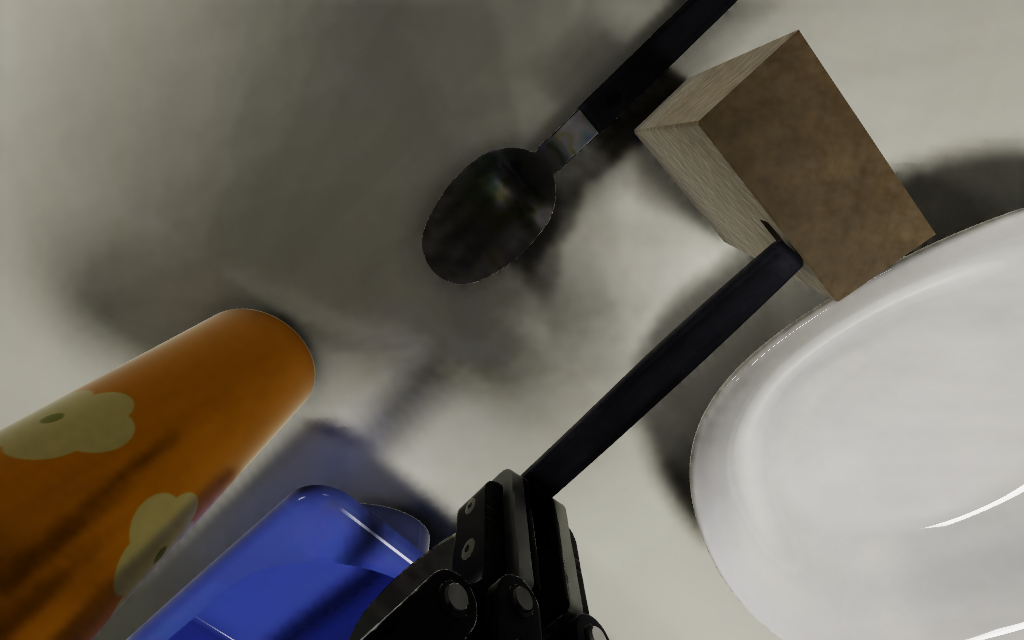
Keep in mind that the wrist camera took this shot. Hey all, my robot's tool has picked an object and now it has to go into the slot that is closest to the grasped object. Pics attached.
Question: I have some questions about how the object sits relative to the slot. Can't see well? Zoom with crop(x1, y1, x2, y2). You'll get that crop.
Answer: crop(660, 160, 880, 380)
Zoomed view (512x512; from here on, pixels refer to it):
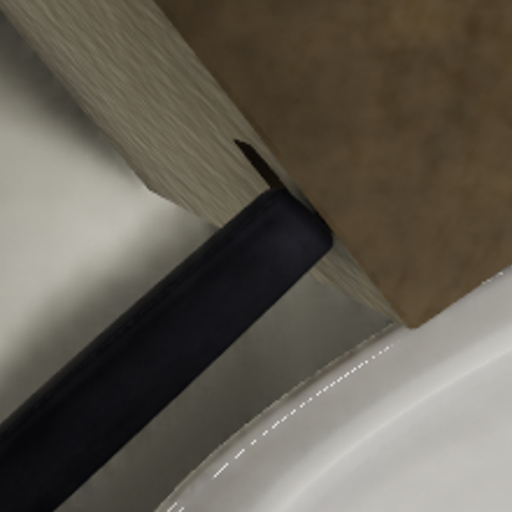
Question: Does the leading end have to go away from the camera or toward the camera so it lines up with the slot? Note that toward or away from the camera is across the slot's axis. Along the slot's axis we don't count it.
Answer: away
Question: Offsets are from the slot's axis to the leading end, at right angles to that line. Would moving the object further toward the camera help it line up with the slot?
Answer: No
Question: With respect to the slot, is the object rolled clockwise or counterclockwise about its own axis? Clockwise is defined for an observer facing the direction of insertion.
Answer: counterclockwise
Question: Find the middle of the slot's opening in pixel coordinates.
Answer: (272, 179)
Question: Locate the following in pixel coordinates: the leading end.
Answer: (308, 210)
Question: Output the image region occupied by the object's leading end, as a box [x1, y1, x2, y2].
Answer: [274, 181, 341, 238]
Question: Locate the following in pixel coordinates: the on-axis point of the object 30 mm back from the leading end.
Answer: (95, 406)
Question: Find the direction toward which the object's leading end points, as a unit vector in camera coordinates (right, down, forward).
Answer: [0.64, -0.71, -0.29]
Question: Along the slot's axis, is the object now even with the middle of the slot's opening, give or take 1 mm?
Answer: yes
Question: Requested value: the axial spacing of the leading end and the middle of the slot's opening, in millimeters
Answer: 0.4 mm
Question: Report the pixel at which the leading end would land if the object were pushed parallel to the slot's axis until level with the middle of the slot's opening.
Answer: (311, 208)
